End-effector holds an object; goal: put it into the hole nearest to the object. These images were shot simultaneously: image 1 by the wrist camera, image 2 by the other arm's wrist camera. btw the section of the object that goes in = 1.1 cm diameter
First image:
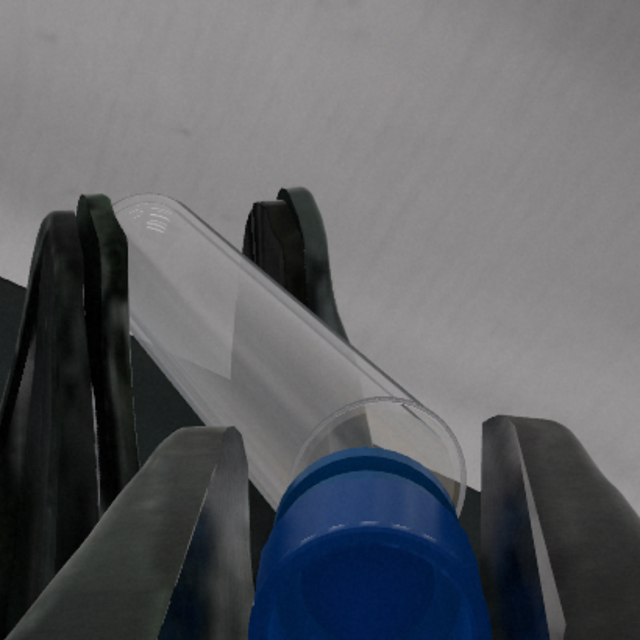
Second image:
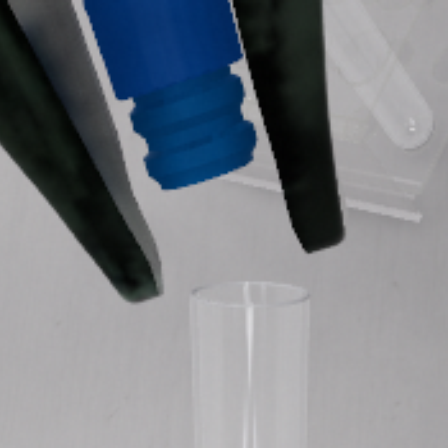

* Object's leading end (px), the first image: [365, 526]
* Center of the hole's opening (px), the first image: [378, 489]
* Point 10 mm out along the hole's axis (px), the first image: [427, 539]
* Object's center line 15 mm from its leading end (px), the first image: [369, 630]
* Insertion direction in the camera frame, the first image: [-0.27, -0.14, 0.95]
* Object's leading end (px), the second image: [207, 174]
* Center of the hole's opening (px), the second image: [249, 292]
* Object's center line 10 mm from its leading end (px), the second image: [174, 59]
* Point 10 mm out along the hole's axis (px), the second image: [248, 182]
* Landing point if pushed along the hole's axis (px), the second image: [210, 289]
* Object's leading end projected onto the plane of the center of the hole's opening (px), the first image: [317, 473]
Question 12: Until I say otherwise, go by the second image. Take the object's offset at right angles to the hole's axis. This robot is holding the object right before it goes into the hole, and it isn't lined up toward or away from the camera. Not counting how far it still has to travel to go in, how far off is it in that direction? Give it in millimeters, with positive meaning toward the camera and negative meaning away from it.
-2 mm
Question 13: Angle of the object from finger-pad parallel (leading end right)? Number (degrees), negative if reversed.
-1
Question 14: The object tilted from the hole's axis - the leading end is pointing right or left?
Right
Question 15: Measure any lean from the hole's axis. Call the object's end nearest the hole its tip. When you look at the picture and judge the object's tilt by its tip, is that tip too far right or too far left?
The tip is too far right.
